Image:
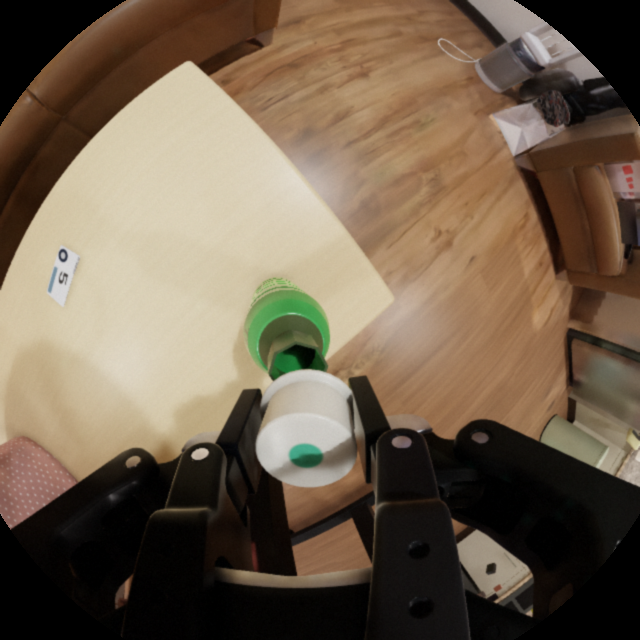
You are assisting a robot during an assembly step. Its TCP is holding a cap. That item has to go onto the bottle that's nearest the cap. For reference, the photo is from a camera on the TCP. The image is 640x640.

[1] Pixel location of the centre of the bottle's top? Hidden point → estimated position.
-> [298, 370]
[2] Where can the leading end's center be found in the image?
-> [309, 413]
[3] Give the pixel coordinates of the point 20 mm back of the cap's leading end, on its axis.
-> [306, 448]
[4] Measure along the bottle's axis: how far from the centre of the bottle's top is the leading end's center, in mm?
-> 33.8 mm
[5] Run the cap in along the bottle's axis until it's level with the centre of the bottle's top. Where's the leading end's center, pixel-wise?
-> [297, 374]
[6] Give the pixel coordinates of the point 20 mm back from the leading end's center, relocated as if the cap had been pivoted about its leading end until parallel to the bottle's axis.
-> [320, 448]
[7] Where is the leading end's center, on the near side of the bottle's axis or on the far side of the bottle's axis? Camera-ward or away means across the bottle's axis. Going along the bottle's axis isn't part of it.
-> far side
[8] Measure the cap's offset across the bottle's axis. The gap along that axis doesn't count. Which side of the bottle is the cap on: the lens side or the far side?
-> the far side
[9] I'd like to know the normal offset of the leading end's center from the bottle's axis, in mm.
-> 2.4 mm
